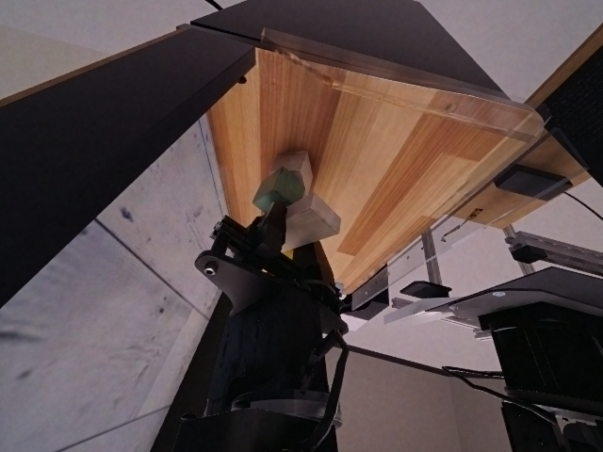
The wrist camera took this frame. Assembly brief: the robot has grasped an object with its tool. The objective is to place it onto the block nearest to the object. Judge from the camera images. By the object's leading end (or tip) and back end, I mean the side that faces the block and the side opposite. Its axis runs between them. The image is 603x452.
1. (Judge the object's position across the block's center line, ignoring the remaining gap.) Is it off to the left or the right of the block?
right
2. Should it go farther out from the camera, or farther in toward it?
Farther in toward the camera, 3.6 mm.
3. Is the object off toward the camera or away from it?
away
